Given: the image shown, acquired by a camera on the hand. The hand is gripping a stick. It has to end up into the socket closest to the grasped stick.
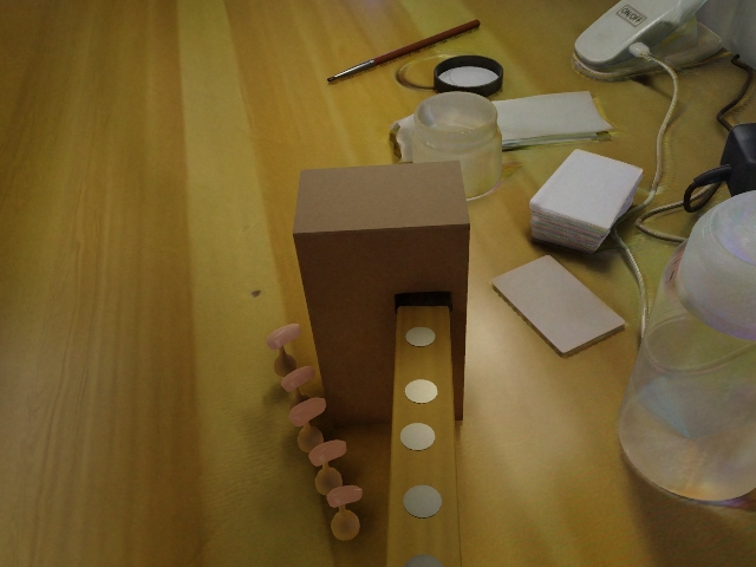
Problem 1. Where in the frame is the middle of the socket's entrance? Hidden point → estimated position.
(423, 302)

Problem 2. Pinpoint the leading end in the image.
(423, 314)

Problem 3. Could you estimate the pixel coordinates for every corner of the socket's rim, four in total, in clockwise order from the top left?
(393, 293), (452, 290), (452, 311), (394, 314)

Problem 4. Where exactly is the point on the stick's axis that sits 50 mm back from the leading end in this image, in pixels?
(423, 420)

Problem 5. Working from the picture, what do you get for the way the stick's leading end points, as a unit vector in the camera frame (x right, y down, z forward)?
[0.05, -0.59, 0.80]

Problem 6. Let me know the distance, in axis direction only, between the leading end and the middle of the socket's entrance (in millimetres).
5.9 mm

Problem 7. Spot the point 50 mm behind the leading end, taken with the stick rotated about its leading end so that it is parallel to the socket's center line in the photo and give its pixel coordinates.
(432, 435)

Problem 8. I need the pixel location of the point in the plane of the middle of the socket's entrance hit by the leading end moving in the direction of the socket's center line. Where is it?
(422, 302)

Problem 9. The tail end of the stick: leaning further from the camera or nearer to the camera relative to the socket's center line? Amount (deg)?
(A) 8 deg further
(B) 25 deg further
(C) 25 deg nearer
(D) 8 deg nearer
D

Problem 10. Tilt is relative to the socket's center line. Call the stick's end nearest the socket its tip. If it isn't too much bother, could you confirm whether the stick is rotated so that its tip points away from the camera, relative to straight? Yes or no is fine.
Yes

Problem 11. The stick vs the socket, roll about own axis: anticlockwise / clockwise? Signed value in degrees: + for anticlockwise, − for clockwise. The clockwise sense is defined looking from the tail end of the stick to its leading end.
-1

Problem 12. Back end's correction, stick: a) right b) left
a
